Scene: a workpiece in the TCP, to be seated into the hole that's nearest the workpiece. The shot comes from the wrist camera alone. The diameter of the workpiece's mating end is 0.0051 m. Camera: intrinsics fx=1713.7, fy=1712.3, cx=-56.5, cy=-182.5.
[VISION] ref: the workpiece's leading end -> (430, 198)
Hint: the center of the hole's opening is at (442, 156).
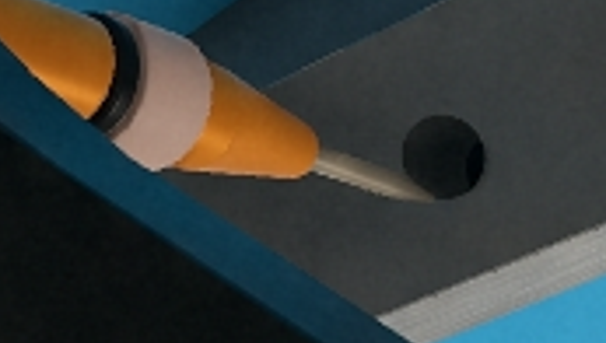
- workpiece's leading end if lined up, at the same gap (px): (436, 155)

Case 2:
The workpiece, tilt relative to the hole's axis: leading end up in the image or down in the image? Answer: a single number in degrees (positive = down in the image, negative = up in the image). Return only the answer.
+6

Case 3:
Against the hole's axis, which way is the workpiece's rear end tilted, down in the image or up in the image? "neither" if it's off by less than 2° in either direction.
up

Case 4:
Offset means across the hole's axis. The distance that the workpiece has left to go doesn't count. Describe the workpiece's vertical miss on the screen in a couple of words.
Too far down
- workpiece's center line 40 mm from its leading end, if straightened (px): (250, 171)

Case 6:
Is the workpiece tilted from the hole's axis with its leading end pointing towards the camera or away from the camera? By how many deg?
towards, 19°

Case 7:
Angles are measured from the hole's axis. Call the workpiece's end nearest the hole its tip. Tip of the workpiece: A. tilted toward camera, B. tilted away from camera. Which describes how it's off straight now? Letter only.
A
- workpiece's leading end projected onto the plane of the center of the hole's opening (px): (437, 199)
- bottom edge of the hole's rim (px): (437, 199)
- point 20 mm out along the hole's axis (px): (366, 140)
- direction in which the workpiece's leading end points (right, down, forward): [0.75, 0.34, 0.57]
